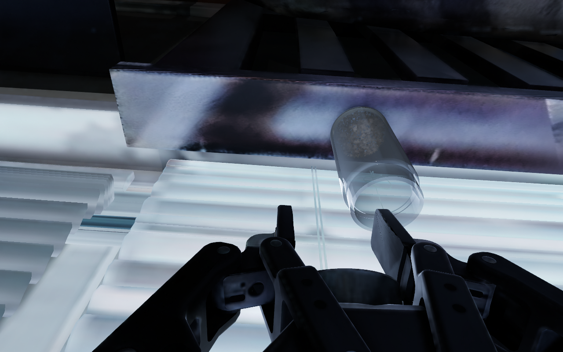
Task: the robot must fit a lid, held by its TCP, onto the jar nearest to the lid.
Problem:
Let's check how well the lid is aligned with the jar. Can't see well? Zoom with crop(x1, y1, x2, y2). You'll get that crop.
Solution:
crop(170, 10, 510, 350)
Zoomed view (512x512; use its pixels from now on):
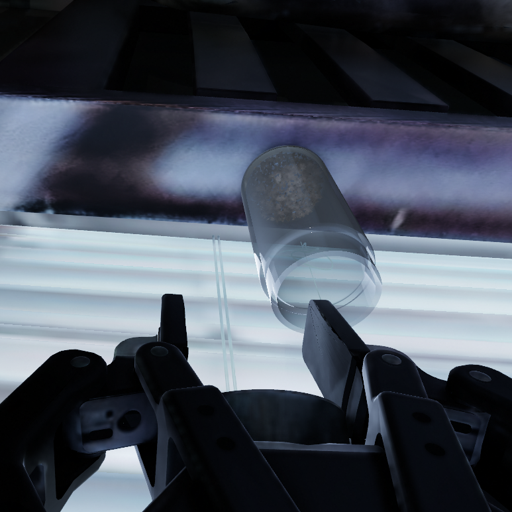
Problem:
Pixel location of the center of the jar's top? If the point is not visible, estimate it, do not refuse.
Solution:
[325, 295]
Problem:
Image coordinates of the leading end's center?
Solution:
[258, 418]
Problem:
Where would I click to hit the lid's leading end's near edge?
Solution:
[239, 389]
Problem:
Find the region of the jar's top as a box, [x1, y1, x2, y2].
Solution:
[270, 250, 382, 335]
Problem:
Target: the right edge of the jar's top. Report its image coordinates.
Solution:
[382, 282]
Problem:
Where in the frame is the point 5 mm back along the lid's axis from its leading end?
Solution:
[260, 437]
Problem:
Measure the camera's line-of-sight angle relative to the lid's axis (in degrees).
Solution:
72.7
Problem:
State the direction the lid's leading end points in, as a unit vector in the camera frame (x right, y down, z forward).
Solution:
[0.04, -0.81, 0.59]
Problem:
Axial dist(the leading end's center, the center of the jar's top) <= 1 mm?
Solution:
no
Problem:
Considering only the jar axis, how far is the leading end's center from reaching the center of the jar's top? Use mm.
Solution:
50.3 mm
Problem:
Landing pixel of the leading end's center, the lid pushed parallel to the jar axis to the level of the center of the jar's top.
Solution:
[240, 298]
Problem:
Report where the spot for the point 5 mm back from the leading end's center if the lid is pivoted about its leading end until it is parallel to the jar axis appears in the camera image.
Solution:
[261, 434]
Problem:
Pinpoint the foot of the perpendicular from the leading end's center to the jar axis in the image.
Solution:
[371, 415]
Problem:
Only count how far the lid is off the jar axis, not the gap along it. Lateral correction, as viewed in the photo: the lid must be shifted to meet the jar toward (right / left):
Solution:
Right
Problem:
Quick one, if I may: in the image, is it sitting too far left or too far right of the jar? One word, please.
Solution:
left
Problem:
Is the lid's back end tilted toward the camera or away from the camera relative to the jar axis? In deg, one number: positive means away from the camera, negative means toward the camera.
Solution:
+18.6
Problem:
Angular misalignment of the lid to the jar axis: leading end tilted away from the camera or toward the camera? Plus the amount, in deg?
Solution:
18.6° toward
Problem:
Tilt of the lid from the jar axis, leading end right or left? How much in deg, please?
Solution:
7.0° right
